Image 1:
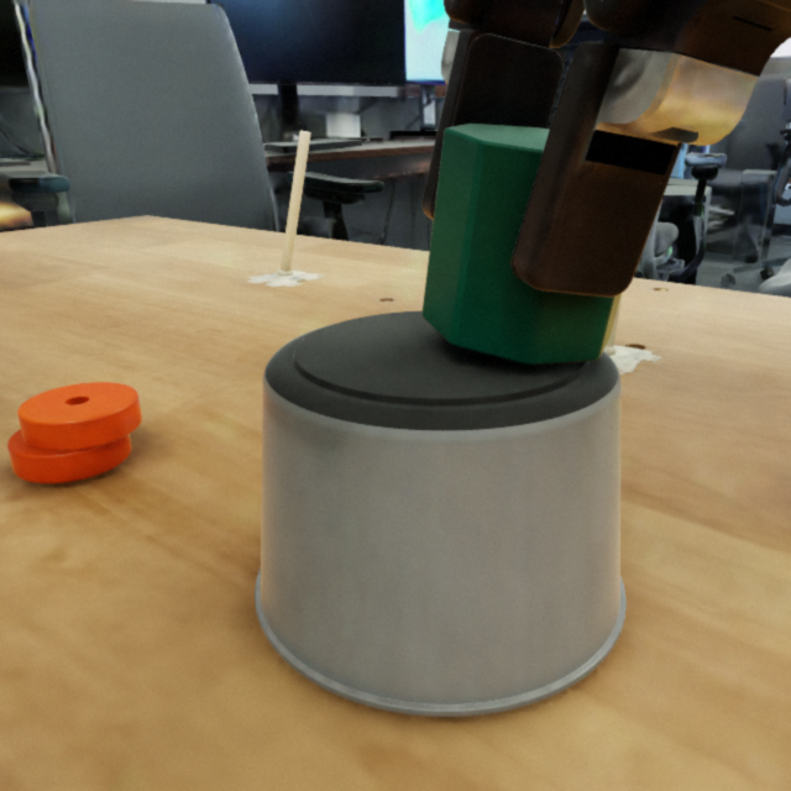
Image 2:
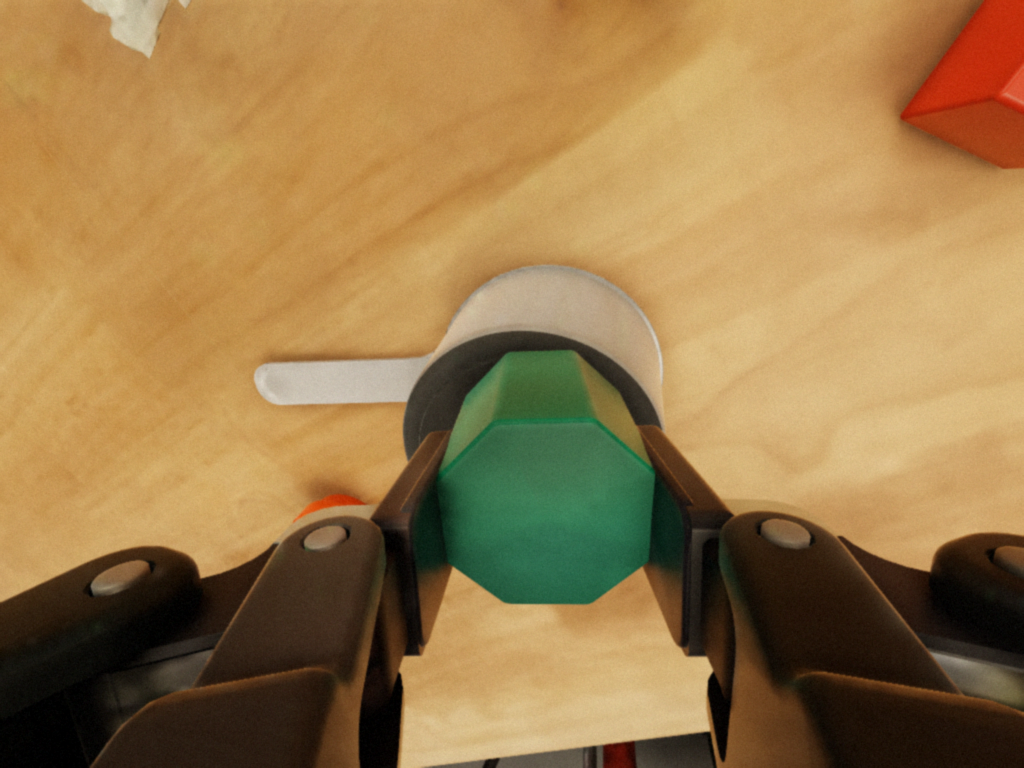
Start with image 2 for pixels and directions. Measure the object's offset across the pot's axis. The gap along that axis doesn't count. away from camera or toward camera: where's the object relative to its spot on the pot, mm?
toward camera, 16 mm

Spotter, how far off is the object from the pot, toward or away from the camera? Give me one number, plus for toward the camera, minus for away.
+16 mm

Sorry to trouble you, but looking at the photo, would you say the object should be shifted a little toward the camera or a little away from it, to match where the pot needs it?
away

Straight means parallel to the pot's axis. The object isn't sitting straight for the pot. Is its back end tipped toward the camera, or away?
Toward

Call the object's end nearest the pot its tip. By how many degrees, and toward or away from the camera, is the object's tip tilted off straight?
6 degrees, away from the camera.

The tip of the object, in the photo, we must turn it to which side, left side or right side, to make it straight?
right

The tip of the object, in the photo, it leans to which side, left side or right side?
left

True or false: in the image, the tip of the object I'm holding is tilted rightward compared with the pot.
False

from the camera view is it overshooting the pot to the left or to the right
to the right
